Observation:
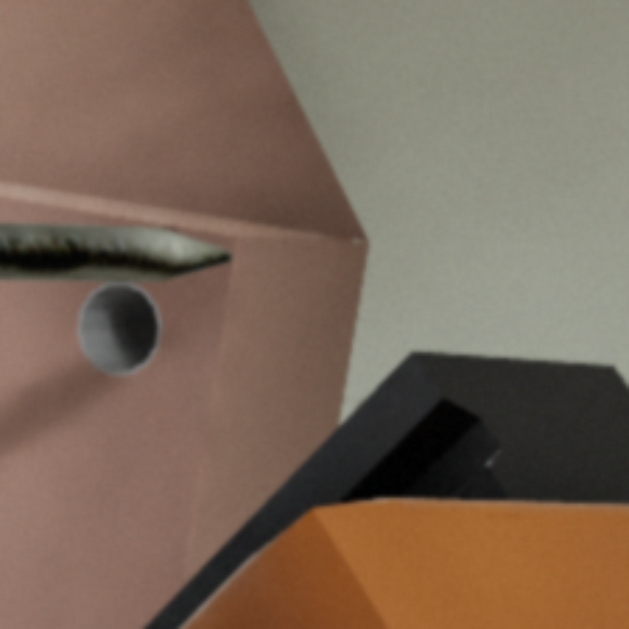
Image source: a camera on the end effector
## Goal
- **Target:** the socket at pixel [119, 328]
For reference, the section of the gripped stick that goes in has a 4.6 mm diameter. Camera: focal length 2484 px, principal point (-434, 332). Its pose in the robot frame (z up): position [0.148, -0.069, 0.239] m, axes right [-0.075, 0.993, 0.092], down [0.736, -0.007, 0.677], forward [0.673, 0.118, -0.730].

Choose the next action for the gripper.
Swing the gripped stick's rear end 12° toward the viewer, pivoting on its leading end. Shift the gripped stick 6 mm toward the bottom of the picture and 16 mm away from the viewer. Then slide it straight in.

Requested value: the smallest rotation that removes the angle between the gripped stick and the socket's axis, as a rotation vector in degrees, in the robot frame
[-9, 0, -8]

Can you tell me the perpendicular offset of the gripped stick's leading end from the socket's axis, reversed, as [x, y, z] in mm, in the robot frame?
[13.1, -10.3, -5.4]

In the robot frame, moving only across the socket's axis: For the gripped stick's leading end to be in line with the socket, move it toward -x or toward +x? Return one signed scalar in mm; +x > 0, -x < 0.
+13

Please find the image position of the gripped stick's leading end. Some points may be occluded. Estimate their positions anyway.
(228, 256)

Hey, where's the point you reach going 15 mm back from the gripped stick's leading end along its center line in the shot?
(100, 253)

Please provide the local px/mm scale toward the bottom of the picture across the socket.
10.9

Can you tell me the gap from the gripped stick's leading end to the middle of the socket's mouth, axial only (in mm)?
9 mm

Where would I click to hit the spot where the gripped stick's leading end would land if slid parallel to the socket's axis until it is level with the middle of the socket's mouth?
(283, 258)
